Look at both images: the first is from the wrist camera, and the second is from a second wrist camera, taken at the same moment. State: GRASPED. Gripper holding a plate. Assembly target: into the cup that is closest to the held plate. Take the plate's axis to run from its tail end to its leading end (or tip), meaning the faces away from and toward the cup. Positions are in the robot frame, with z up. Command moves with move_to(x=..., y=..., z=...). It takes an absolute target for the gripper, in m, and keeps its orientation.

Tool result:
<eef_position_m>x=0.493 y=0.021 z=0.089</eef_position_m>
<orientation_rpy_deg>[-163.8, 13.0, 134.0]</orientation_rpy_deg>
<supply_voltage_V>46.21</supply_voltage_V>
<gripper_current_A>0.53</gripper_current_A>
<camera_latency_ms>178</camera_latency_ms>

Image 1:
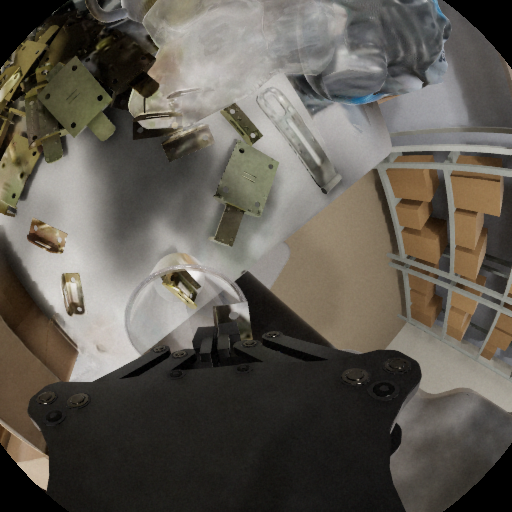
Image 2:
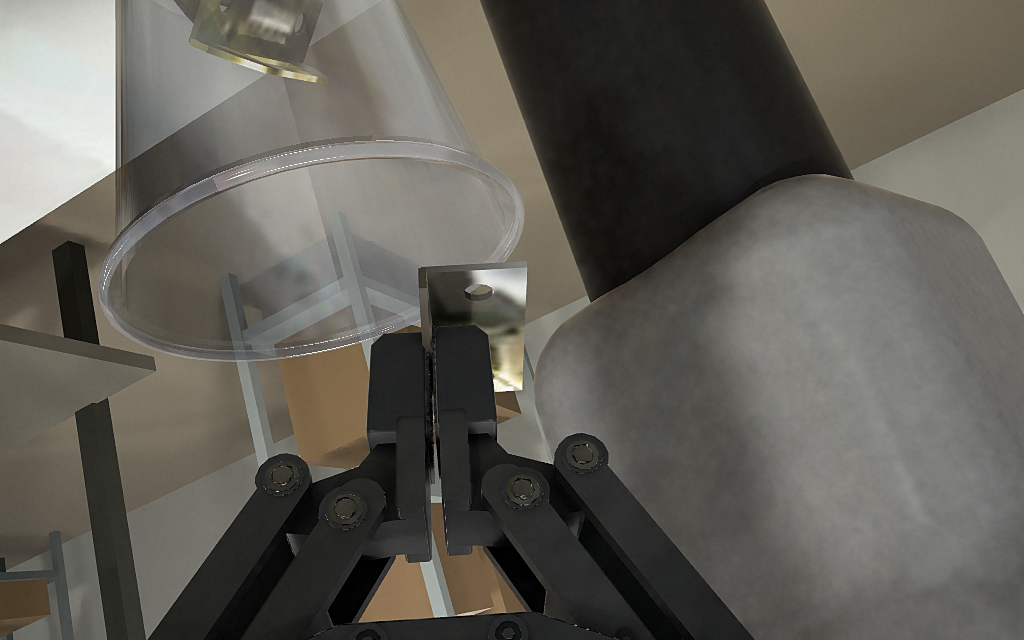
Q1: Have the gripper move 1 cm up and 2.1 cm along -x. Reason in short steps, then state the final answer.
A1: Now at x=0.493 y=0.021 z=0.089
Move by x=-0.021 y=0.000 z=0.010
x: 0.493 - 0.021 = 0.472
y: 0.021 + 0.000 = 0.021
z: 0.089 + 0.010 = 0.099
Final answer: move_to(x=0.472, y=0.021, z=0.099)
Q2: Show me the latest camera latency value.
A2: 178 ms
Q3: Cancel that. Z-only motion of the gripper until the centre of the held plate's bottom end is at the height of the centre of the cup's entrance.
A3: move_to(x=0.493, y=0.021, z=0.073)
